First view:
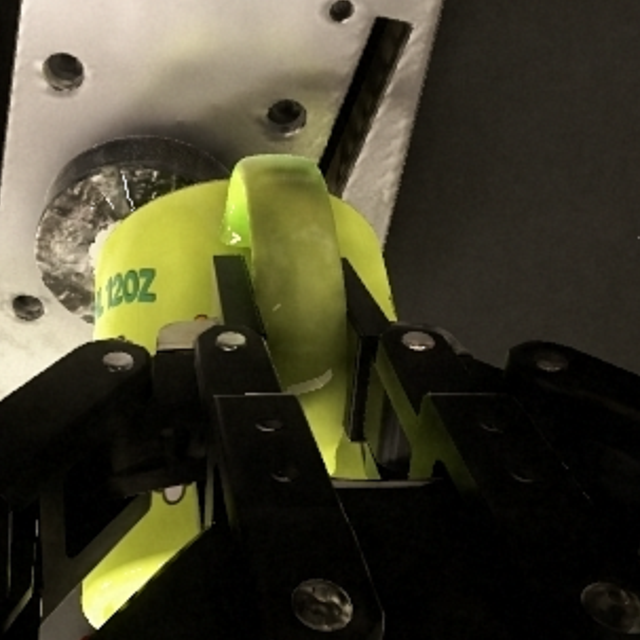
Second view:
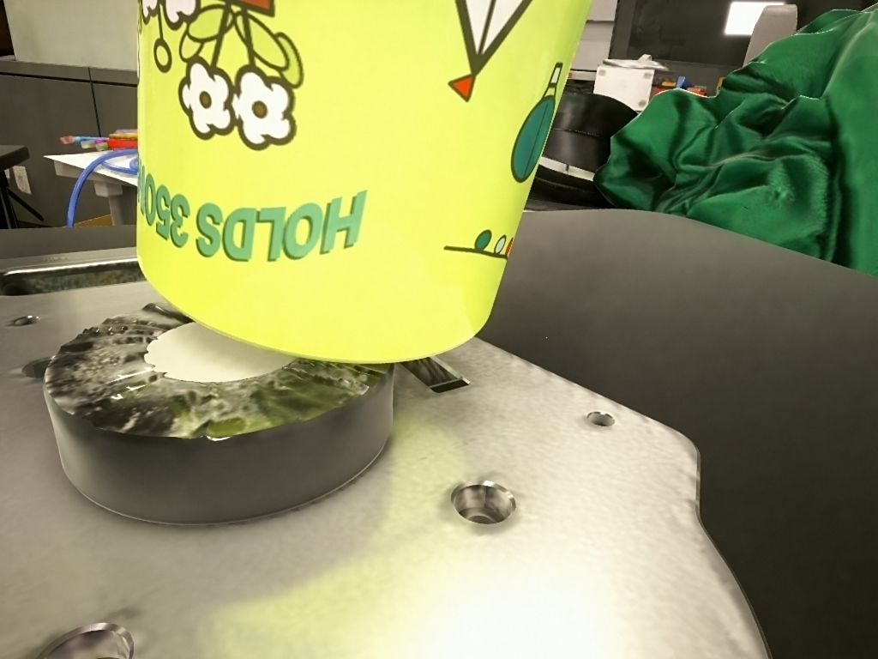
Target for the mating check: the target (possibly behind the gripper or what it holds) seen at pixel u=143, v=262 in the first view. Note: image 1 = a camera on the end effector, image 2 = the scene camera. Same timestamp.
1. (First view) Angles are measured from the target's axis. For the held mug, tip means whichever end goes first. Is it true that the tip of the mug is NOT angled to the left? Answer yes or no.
no
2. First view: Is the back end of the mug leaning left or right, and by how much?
Right, 3°
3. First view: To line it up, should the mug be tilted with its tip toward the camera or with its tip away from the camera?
Tilt it 13° with its tip away from the camera.
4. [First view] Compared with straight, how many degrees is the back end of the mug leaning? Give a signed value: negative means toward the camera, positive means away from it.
+13°
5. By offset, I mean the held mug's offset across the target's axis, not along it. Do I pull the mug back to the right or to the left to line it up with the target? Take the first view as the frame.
left
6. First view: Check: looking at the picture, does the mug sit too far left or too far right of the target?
Too far right
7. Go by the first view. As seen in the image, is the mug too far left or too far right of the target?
Too far right
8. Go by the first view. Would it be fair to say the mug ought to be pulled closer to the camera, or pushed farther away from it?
pushed
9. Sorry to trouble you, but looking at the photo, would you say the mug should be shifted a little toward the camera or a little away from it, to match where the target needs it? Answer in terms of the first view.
away
